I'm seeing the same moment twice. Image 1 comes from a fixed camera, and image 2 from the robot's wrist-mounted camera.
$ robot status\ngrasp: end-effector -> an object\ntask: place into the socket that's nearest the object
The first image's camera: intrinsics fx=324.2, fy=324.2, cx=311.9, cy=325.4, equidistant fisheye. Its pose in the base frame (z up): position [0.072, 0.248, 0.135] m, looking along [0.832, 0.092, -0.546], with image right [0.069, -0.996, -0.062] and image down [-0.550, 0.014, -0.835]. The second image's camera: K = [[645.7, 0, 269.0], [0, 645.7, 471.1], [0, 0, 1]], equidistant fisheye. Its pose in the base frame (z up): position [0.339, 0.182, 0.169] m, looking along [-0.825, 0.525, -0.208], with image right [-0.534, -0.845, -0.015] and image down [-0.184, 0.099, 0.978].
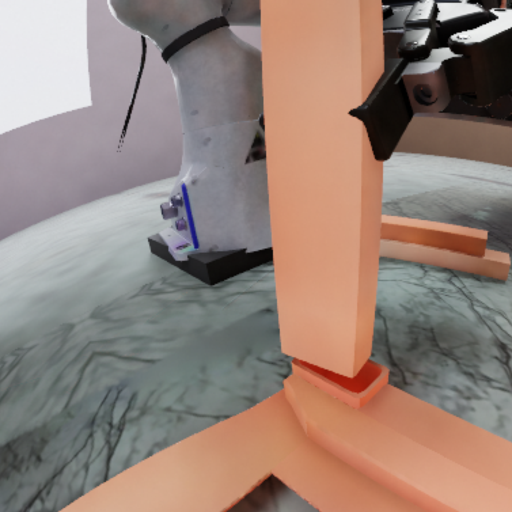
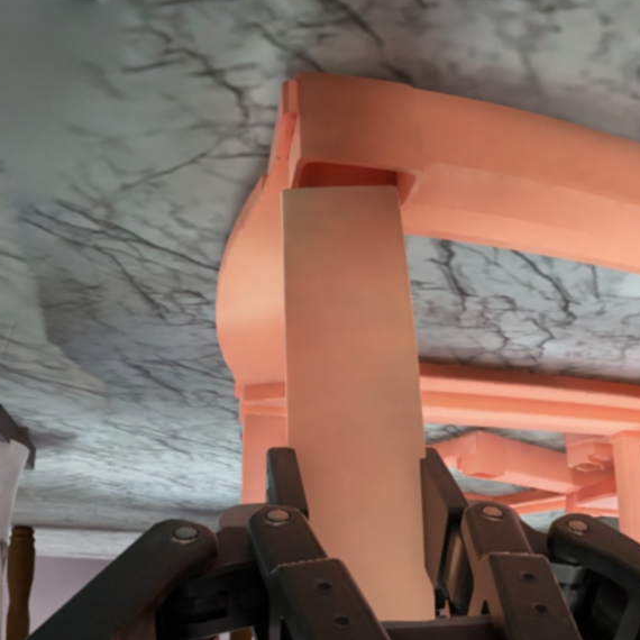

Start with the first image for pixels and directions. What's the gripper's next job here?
Swing the object's rear end 2 degrees to the left, pivoting on its leading end. Turn it 11 degrees clockwise, as seen from its rear end. Move the object 5.7 mm to the right and 1.2 mm nearer to the camera. Then slide it straight in.
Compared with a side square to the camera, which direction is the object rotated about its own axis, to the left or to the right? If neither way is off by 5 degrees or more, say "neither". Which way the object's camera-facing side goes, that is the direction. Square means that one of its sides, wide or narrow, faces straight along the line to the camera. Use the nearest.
left
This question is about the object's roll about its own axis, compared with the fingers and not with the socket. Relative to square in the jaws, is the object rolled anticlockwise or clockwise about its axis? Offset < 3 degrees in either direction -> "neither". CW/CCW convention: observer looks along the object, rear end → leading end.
anticlockwise
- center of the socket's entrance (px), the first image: (339, 365)
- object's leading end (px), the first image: (326, 352)
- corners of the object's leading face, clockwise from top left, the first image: (280, 352), (304, 330), (372, 352), (353, 379)
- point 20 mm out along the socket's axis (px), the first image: (338, 329)
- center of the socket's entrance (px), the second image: (355, 185)
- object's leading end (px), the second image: (339, 205)
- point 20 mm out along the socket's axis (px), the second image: (358, 236)
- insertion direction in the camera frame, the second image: [0.02, -0.98, 0.21]
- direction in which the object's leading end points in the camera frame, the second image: [-0.01, -0.97, 0.23]
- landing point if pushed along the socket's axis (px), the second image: (338, 188)
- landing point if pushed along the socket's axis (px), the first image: (326, 364)
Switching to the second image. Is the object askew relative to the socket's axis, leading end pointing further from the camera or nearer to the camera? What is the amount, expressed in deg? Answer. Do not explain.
further, 1 degree
